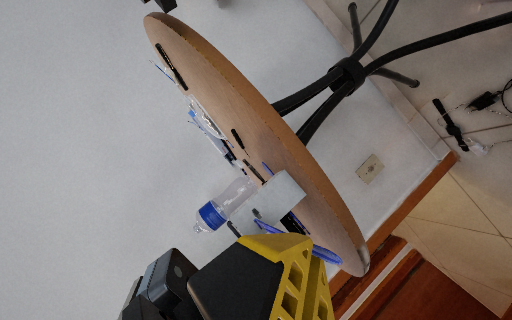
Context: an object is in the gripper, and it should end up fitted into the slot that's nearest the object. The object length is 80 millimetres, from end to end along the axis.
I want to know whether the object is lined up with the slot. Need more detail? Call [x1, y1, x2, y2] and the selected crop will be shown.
[210, 170, 310, 270]
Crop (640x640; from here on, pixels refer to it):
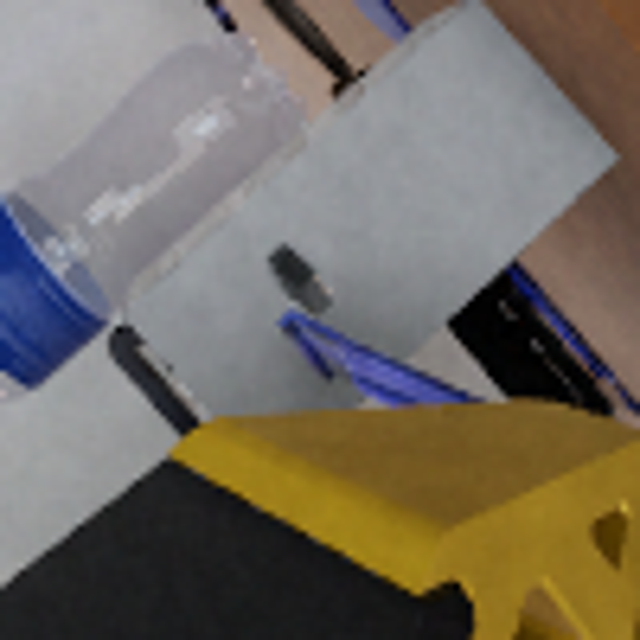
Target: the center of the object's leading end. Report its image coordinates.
(305, 343)
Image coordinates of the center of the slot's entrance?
(299, 281)
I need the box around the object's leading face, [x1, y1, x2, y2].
[275, 306, 334, 380]
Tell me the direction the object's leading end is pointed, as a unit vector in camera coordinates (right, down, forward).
[-0.52, 0.03, 0.85]
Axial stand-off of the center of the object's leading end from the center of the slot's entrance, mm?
Hard to tell when looking along the axis: about 15 to 37 mm. A side view would settle it.
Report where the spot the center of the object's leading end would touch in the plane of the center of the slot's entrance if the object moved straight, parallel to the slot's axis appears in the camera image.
(287, 306)
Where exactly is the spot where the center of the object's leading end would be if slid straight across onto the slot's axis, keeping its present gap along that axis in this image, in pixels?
(318, 312)
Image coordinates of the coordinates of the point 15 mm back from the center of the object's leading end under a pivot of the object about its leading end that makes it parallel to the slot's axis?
(315, 364)
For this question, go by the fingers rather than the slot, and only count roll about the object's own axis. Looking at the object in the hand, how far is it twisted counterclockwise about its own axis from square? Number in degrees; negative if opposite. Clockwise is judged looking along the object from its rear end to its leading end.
0
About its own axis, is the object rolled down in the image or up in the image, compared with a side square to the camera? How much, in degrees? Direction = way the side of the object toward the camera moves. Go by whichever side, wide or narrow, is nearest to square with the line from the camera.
22 degrees up
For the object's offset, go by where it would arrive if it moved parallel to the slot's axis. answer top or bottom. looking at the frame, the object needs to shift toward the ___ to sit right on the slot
top
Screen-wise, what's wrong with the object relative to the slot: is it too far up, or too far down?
It's too far down on the screen.
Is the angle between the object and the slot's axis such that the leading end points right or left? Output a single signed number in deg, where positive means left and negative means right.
27
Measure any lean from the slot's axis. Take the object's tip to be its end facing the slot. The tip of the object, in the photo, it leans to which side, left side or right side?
left
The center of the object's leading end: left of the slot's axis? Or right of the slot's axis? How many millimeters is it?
2 mm left
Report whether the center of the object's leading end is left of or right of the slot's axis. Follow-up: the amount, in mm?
2 mm left
